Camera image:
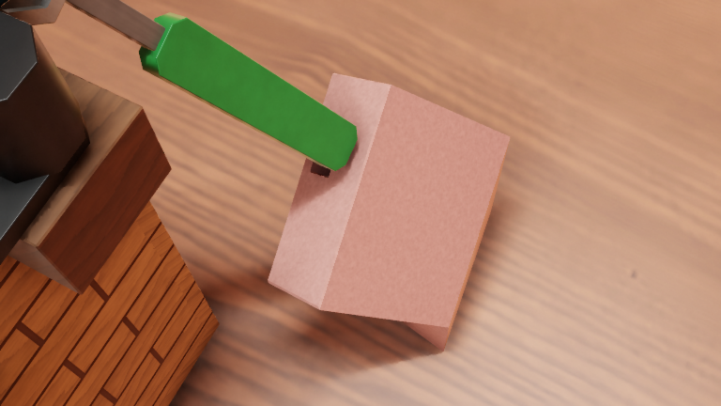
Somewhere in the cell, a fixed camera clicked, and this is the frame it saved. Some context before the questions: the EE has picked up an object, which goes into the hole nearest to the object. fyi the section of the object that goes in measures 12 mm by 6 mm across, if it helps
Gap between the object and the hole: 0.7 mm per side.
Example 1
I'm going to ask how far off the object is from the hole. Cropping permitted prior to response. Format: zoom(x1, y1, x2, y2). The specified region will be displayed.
zoom(170, 0, 420, 250)
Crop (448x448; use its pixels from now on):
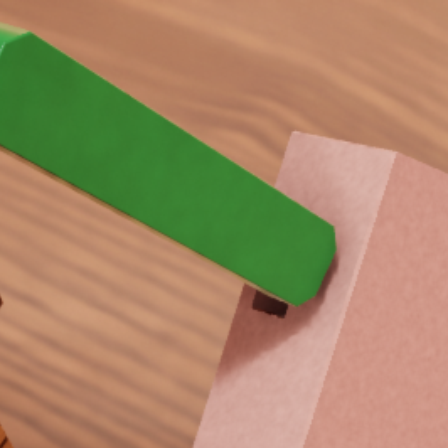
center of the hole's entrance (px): (281, 268)
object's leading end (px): (311, 267)
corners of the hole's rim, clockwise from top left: (279, 218), (313, 227), (284, 319), (250, 308)
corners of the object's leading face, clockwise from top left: (311, 228), (342, 239), (311, 307), (280, 294)
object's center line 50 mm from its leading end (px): (54, 115)
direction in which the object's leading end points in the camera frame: [0.55, 0.28, 0.79]
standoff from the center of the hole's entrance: 2.5 mm
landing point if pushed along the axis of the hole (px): (324, 271)

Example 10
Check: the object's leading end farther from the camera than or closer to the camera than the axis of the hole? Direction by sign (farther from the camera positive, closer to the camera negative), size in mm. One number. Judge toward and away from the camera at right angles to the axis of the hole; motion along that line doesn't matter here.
-8.5

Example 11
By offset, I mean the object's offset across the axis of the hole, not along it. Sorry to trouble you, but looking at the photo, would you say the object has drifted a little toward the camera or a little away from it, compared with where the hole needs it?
toward

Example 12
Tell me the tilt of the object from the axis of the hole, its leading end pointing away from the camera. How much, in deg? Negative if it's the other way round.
+7

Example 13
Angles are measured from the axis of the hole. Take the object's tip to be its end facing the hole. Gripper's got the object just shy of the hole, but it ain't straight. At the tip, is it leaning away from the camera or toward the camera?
Away

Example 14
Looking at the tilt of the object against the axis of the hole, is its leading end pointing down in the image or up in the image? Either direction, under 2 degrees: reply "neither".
down

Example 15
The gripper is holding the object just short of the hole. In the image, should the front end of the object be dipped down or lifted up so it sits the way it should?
up

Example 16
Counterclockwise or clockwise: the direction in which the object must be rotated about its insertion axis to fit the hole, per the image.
counterclockwise

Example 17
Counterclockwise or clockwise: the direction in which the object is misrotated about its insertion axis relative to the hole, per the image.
clockwise
